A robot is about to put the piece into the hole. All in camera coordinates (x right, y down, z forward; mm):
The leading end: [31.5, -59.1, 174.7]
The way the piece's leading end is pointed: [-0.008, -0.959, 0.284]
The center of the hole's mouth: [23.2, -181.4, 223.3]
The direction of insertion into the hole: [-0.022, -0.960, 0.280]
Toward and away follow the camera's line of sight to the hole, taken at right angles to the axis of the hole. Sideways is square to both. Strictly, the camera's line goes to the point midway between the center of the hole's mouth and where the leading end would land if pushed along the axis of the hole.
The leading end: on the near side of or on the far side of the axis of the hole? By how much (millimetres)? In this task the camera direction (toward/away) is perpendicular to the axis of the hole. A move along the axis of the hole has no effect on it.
Near side, 11 mm
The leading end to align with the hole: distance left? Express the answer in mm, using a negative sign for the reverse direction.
8
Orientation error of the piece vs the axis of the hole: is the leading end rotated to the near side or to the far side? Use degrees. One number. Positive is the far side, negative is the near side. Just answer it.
0
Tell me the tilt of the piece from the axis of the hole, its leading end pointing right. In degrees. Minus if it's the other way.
1
